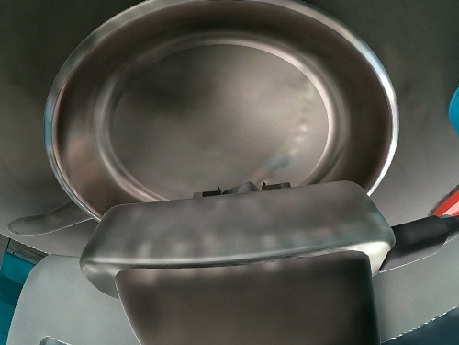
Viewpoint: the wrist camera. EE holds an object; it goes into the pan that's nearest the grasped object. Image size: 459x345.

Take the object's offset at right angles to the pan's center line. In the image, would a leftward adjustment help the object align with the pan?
Yes

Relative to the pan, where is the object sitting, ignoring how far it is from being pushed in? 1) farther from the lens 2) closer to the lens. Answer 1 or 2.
2

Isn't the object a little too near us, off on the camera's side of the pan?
Yes

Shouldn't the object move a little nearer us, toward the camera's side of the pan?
No
